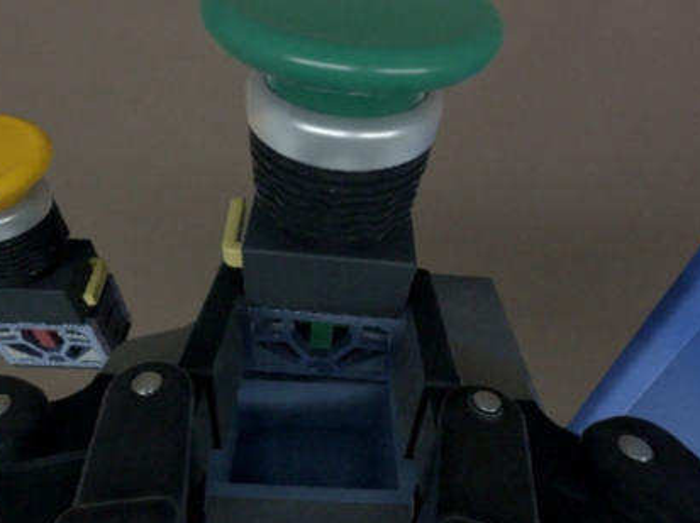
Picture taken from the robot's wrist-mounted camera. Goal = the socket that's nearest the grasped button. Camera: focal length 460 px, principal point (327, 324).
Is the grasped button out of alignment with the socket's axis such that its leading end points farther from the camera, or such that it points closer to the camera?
farther

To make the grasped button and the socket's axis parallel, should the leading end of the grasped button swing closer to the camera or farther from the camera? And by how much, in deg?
closer, 7°

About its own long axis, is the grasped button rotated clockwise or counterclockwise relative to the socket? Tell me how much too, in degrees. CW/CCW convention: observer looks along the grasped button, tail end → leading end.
clockwise, 2°

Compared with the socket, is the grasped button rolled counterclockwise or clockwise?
clockwise

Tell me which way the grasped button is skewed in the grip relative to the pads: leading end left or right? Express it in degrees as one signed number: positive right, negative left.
-1

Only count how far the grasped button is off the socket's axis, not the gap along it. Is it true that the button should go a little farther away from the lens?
No

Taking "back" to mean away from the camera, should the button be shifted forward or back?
forward

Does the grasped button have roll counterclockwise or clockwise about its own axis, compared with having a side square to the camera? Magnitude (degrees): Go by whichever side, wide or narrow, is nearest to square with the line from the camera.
counterclockwise, 1°
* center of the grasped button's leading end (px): (319, 344)
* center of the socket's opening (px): (309, 429)
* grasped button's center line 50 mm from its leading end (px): (336, 173)
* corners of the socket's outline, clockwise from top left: (233, 378), (388, 387), (399, 490), (212, 482)
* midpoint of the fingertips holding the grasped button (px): (324, 297)
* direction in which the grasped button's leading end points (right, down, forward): [-0.07, 0.63, 0.78]
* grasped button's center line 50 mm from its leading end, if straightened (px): (336, 157)
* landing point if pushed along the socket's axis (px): (317, 365)
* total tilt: 7°
